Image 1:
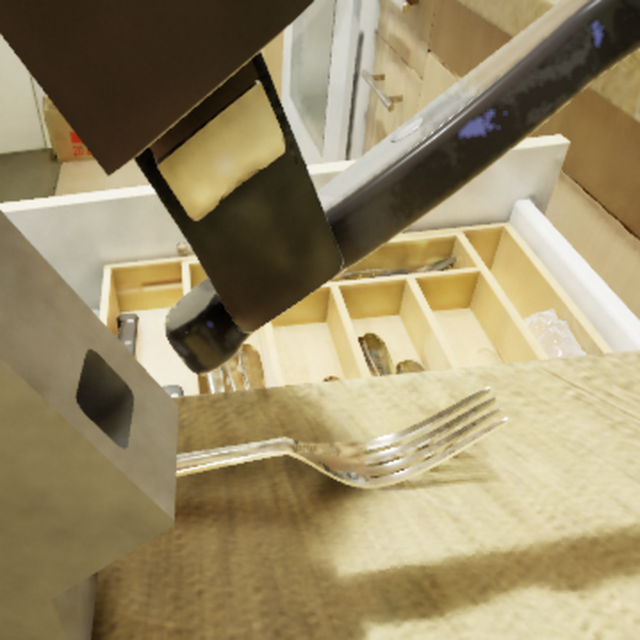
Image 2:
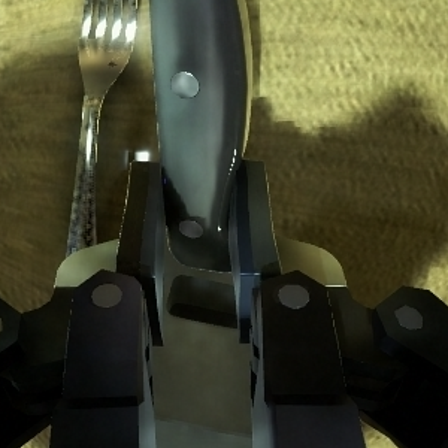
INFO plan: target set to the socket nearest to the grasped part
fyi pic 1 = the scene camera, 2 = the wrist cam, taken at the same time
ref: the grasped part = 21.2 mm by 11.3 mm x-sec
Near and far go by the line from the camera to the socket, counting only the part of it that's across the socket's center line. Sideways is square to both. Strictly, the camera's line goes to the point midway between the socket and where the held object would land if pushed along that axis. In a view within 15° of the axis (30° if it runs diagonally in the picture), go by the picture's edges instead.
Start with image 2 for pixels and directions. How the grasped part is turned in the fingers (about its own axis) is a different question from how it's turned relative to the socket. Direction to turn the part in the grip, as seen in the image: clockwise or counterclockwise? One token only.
counterclockwise
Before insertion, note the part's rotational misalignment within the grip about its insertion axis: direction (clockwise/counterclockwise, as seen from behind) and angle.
Clockwise, 14°
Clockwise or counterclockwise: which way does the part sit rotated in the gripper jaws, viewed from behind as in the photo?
Clockwise
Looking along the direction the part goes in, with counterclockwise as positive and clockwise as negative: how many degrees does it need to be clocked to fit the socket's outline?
2°
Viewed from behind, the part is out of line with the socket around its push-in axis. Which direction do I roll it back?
Counterclockwise
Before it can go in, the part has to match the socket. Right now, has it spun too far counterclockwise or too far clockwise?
clockwise
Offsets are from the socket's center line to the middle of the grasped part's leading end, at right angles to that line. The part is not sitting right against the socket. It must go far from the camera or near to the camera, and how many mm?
Near to the camera, by 2 mm.
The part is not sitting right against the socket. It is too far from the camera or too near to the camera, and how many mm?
Too far from the camera, by 2 mm.
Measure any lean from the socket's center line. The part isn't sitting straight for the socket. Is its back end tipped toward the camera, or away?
Away
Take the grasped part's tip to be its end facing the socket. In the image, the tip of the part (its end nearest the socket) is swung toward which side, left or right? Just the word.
right
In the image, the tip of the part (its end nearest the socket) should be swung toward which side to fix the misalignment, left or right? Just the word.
left
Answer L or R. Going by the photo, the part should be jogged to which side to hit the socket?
R
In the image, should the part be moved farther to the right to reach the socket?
Yes
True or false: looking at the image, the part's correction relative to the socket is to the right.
True
